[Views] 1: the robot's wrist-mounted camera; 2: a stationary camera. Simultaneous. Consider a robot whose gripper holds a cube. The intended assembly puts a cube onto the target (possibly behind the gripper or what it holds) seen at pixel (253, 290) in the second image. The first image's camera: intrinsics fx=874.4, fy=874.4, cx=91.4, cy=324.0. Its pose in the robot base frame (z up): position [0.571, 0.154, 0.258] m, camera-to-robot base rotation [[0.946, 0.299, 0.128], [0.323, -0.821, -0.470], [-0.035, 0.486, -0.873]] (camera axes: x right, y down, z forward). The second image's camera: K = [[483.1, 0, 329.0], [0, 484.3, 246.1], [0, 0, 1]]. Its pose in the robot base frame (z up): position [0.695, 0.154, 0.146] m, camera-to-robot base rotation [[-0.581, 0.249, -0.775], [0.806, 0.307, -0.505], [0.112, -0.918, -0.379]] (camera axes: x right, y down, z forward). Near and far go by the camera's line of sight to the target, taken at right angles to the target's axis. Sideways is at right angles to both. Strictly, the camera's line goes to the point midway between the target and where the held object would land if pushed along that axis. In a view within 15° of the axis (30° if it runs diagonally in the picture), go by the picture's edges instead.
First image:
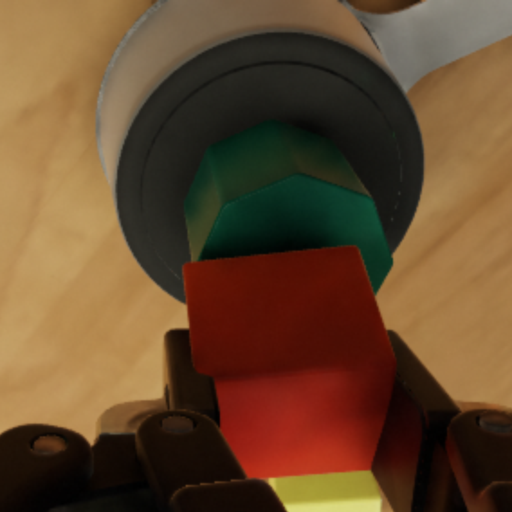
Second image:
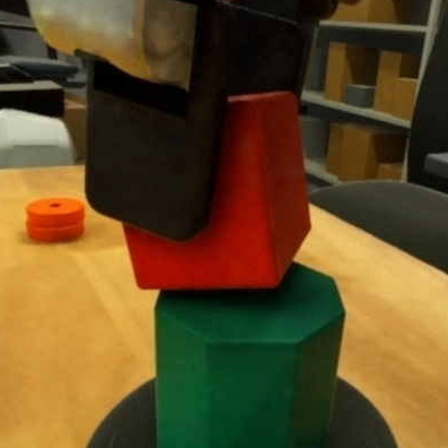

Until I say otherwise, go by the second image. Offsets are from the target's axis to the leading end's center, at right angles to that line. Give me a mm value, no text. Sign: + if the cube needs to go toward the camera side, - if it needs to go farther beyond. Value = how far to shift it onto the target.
7
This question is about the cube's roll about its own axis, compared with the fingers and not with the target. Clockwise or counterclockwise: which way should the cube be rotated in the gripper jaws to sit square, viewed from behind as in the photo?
Clockwise
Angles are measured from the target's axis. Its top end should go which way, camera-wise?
Toward the camera.
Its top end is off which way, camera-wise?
Away from the camera.
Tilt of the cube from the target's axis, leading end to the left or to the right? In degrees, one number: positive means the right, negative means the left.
11.3
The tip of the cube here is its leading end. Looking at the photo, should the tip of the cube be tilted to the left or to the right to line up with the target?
To the left.
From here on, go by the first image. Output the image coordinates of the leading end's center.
[269, 307]
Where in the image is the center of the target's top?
[292, 268]
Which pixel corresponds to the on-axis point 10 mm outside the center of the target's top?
[301, 290]
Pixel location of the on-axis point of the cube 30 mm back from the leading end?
[292, 417]
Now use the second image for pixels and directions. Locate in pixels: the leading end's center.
[234, 258]
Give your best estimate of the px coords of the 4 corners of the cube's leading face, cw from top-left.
[134, 292], [203, 235], [312, 231], [279, 289]
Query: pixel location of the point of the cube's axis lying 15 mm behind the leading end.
[223, 190]
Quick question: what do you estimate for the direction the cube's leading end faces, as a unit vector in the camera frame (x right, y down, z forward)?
[0.09, 0.94, 0.33]
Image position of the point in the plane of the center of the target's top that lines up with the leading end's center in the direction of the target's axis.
[233, 274]
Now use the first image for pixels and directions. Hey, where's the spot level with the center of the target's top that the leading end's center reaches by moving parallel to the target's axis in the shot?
[267, 298]
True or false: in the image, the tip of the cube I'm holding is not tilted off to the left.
True
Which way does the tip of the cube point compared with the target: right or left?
Right
